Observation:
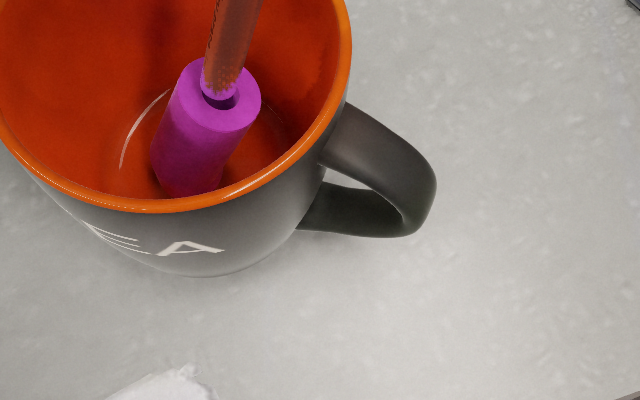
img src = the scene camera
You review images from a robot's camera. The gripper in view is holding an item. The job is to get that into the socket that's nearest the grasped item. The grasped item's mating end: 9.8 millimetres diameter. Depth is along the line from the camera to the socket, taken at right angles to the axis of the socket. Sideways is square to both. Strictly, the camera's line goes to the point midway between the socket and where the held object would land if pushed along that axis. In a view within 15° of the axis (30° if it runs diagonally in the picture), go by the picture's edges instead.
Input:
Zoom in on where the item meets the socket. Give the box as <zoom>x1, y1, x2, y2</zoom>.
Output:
<zoom>160, 0, 290, 130</zoom>
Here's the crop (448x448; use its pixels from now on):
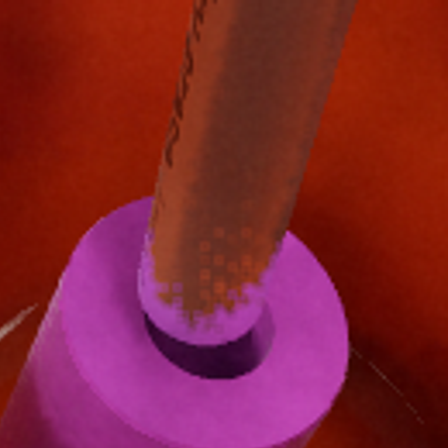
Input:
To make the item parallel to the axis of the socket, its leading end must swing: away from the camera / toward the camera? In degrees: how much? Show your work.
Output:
If it were straight, the item would be seen about 34° from end-on
It's seen about 29° from end-on
Its back end leans 34 - 29 = 5° toward the camera, so its leading end points away from the camera
Answer: toward, 5°
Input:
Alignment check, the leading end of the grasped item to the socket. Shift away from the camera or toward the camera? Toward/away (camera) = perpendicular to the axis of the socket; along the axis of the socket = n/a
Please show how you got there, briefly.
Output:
Leading end at [200, 293], socket at [209, 320]
Gap along the axis ≈ 5.6 mm
Pushed straight in, it lands at [182, 328]
Its miss has a component of 20.4 px toward the camera
Scale that way ≈ 10.6 px/mm
Offset = 20.4 / 10.6 = 1.9 mm
Answer: away
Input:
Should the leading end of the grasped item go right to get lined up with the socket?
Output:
yes
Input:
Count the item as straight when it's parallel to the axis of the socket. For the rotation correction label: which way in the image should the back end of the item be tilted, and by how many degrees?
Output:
Right, 6°
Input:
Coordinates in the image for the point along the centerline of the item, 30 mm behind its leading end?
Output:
[255, 75]
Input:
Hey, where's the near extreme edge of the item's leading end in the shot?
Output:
[174, 343]
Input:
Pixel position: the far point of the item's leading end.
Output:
[226, 244]
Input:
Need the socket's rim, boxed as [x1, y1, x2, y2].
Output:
[143, 261, 274, 379]
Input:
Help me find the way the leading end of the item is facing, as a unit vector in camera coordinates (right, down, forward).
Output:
[-0.25, 0.33, 0.91]
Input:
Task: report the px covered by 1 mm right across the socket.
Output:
12.8
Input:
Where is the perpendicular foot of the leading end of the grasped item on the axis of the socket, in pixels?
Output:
[228, 285]
